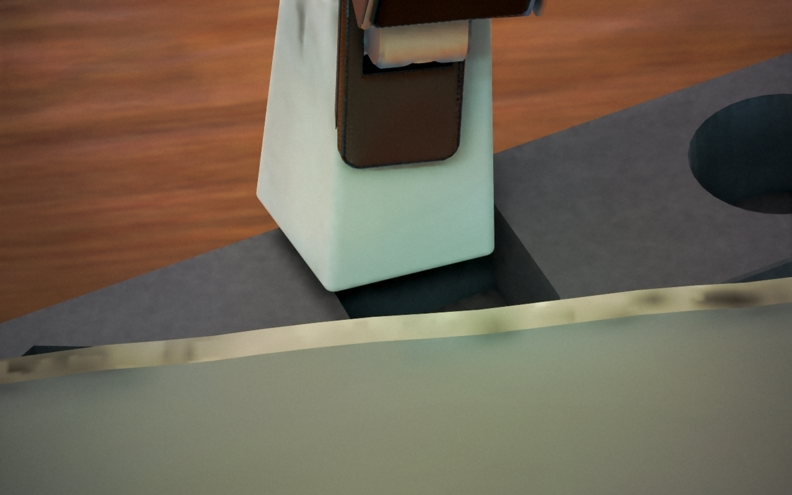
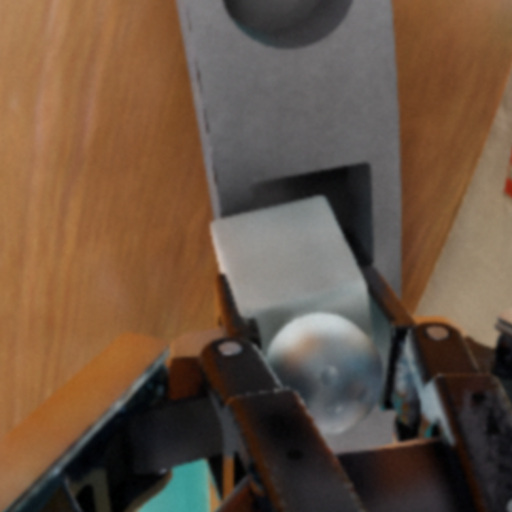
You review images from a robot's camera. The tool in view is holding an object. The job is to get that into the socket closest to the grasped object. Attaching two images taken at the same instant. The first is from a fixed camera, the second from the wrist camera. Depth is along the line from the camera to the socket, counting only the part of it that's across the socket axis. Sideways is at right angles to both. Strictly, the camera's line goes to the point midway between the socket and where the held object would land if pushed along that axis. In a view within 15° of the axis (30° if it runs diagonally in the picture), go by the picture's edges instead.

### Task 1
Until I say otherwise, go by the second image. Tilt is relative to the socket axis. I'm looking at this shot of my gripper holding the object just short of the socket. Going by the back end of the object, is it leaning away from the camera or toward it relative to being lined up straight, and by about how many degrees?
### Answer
Toward the camera, 10°
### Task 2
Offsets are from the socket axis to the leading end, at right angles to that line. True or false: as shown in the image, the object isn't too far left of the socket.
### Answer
False
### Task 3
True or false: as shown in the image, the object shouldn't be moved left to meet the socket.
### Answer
True
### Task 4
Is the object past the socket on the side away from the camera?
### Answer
Yes
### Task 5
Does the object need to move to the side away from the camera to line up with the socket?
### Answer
No
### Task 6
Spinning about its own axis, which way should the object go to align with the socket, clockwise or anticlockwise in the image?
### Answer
It should go clockwise.
